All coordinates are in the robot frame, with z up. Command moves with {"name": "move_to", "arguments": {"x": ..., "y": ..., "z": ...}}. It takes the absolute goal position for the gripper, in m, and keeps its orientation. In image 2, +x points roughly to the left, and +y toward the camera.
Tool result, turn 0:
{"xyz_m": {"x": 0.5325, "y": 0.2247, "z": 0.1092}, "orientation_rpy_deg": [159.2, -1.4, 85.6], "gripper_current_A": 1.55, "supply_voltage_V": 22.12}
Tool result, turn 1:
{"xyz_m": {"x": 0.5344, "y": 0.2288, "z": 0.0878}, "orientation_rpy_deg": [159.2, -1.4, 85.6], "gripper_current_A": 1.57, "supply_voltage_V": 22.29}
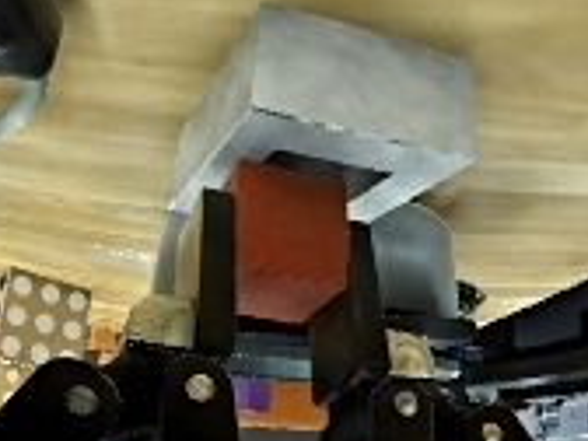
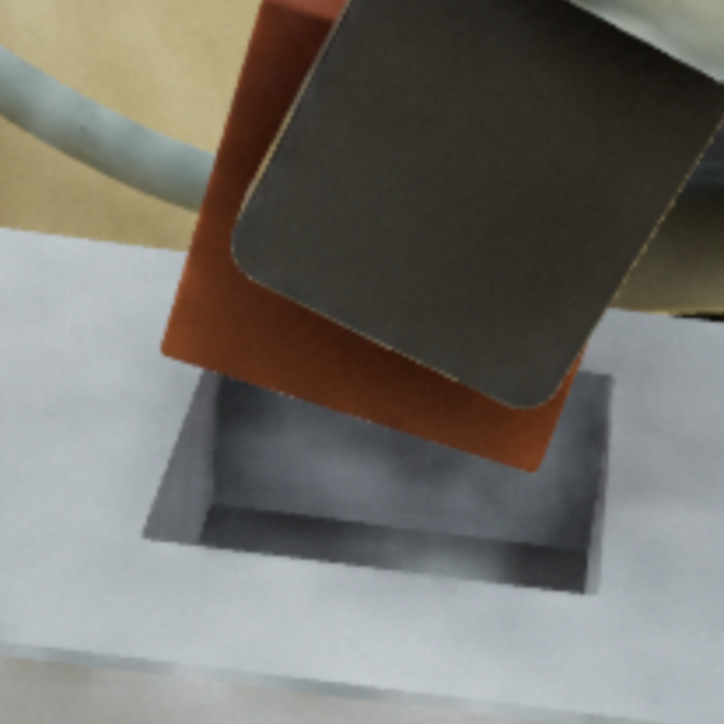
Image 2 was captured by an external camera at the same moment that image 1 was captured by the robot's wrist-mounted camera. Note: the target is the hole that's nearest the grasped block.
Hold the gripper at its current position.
{"name": "move_to", "arguments": {"x": 0.5344, "y": 0.2288, "z": 0.0878}}
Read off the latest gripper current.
1.57 A
